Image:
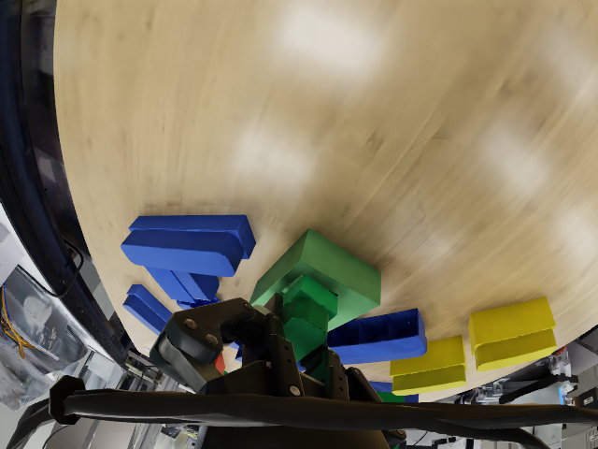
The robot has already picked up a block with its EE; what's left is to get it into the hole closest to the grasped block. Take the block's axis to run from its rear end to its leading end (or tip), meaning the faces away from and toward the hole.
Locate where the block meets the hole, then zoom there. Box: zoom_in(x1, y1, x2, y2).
zoom_in(230, 230, 370, 370)
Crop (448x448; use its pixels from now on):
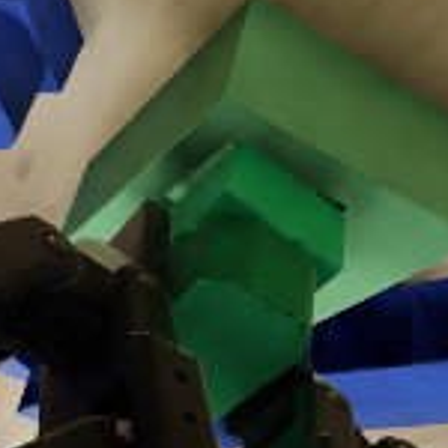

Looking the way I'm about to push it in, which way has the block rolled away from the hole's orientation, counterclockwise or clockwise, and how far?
Clockwise, 2°.

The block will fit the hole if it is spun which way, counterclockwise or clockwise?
counterclockwise

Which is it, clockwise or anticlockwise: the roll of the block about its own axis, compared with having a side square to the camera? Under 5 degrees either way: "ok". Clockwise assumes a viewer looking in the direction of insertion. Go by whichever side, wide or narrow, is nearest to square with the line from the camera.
clockwise

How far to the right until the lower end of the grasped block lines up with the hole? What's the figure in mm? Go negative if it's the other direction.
0

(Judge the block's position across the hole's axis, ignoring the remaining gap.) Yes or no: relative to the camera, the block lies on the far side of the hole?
No

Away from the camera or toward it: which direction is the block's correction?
Away from the camera.

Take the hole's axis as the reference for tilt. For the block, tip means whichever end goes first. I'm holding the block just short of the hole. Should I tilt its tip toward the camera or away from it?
Toward the camera.

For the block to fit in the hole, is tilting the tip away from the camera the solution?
No
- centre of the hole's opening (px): (216, 229)
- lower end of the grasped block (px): (209, 255)
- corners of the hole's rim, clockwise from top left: (105, 243), (228, 142), (348, 207), (207, 293)
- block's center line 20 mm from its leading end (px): (195, 313)
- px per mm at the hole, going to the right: 4.0
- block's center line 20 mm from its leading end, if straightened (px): (190, 329)
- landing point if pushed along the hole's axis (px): (220, 216)
